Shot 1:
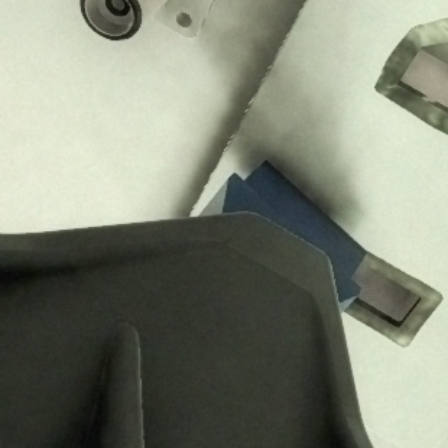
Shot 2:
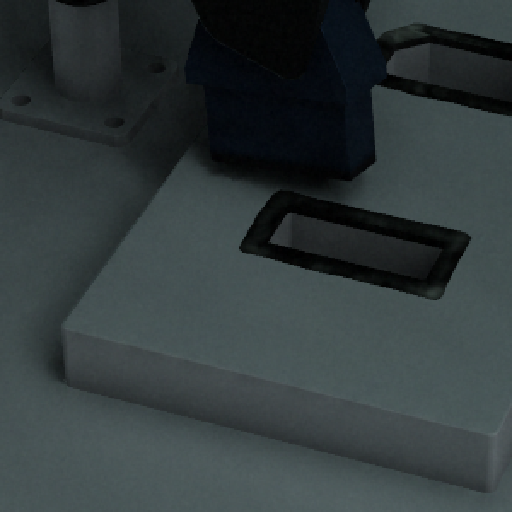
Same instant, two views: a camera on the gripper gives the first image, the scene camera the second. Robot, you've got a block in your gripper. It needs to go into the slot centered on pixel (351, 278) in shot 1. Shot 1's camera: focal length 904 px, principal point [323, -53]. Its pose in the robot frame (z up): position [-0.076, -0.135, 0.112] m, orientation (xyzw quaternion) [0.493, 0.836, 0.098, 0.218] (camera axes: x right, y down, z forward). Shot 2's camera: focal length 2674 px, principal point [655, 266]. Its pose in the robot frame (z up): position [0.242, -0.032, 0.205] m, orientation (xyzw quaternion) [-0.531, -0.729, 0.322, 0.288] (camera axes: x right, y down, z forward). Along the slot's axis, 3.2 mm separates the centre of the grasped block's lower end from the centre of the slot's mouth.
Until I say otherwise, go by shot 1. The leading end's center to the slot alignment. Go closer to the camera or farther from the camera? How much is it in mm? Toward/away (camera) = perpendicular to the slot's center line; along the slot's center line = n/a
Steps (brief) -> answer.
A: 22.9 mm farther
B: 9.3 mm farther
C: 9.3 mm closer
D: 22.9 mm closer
Shot 1: leading end at [302, 221], slot at [351, 278]
Shot 2: leading end at [293, 160], slot at [355, 241]
Let g be the gap along the axis, d the offset away from shot 1's camera, and s the offset to the right in shot 1
s ≈ -9.1 mm
In shot 1 it looks -4.6 mm out along the axis: 0.7 g + 0.71 d + 0.03 s = -4.6
In shot 2 it looks 9.3 mm out along the axis: 0.78 g - 0.61 d - 0.12 s = 9.3
Solving: g = 3.3 mm, d = -9.3 mm
Answer: B

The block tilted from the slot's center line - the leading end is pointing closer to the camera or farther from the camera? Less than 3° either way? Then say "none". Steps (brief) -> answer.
Leading end at [302, 221]
10 mm back along its center line: [276, 254]
If it were straight, that would be at [280, 272]
The difference has a component of 13.4 px closer to the camera
At about 5.89 px/mm, that's 13.4 / 5.89 = 2.3 mm
Its rear end leans asin(2.3 / 10) = 13° that way, so its leading end points farther from the camera
Answer: Farther

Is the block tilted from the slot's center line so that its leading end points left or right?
Right

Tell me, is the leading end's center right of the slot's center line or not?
No

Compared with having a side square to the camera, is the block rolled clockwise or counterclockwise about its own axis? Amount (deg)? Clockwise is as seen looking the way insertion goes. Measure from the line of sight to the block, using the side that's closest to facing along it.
1° clockwise

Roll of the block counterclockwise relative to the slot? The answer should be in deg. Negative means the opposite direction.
-7

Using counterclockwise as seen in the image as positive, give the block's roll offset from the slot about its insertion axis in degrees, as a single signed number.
-7
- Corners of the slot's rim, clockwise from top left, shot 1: [302, 226], [423, 297], [398, 329], [281, 260]
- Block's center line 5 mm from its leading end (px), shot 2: [290, 120]
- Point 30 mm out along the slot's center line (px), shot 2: [357, 21]
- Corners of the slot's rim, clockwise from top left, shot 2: [287, 203], [447, 242], [425, 281], [262, 241]
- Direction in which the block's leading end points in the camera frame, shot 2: [0.02, 0.91, 0.42]
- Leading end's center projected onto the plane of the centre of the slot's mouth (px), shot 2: [293, 183]
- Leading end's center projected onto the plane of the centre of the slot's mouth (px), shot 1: [309, 206]
